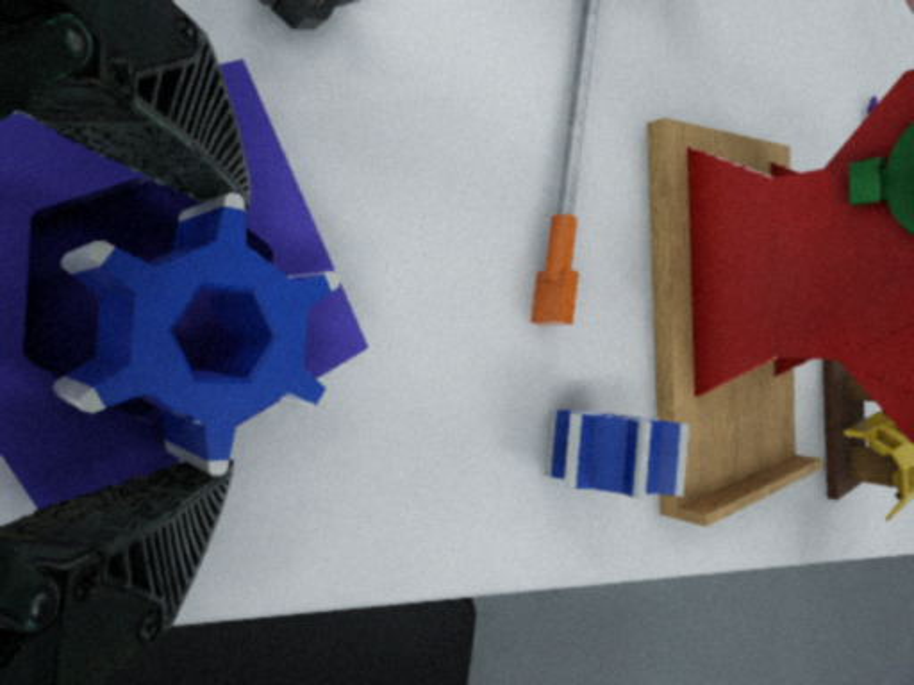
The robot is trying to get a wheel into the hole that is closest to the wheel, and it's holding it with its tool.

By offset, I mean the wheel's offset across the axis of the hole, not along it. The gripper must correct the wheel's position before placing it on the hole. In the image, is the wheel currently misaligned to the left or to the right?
To the right

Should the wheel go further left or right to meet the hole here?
left

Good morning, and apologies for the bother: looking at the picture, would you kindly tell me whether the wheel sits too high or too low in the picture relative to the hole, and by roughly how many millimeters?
Too low, by 10.2 mm
